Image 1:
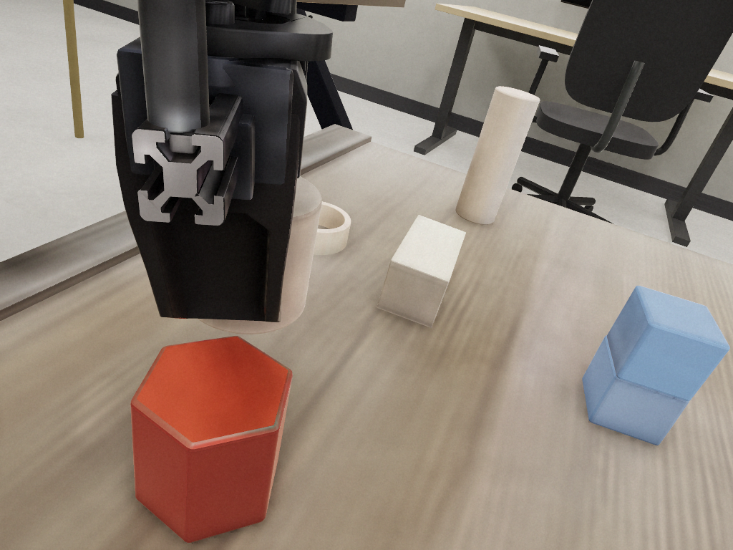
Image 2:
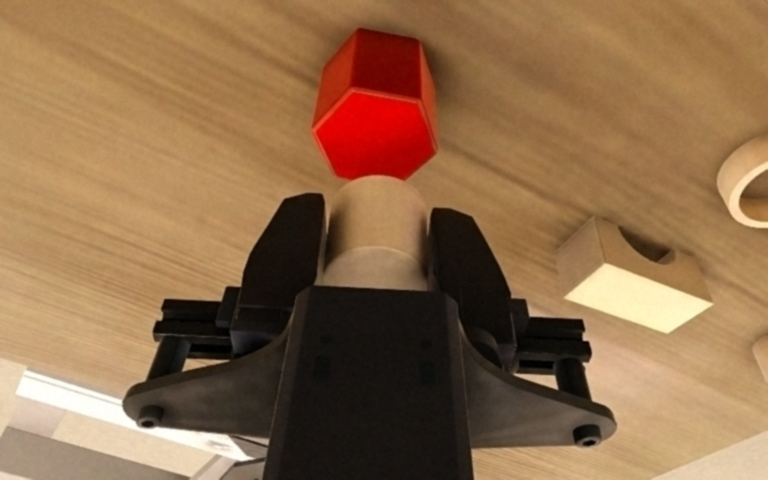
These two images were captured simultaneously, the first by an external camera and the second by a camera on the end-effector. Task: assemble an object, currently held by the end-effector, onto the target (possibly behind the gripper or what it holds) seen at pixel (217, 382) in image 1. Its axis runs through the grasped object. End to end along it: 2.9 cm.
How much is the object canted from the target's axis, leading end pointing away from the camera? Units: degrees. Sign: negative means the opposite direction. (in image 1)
0

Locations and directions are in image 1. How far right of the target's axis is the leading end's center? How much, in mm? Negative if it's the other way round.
5.2

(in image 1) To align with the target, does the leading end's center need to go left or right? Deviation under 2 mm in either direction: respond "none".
Left

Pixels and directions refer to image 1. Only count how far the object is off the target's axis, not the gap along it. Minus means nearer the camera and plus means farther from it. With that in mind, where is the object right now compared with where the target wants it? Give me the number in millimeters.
+2.0 mm

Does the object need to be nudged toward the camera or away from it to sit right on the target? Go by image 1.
Toward it

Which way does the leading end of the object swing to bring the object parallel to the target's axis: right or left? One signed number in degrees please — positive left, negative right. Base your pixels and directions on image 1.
1

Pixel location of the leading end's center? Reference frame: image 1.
[246, 298]

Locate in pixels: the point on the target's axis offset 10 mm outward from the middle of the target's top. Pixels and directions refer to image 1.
[219, 354]

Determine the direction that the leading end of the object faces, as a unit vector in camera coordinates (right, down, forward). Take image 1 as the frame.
[-0.19, 0.84, 0.51]

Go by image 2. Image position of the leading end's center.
[378, 210]

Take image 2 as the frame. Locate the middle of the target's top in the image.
[375, 142]

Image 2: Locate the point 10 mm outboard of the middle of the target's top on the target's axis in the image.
[374, 161]

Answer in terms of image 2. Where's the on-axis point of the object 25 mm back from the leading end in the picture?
[375, 273]

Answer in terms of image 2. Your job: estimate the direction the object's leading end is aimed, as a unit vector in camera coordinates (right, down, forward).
[0.03, -0.71, 0.70]

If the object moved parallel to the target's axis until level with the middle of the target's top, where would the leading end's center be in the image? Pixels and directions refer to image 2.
[382, 155]

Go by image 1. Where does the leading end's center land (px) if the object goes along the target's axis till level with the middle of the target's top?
[237, 378]

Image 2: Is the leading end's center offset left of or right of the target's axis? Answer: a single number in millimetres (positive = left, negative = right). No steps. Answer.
-2.4

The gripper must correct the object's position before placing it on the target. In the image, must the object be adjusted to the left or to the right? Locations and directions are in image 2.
To the left

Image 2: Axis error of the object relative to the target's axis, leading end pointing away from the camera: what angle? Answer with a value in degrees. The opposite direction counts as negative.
1
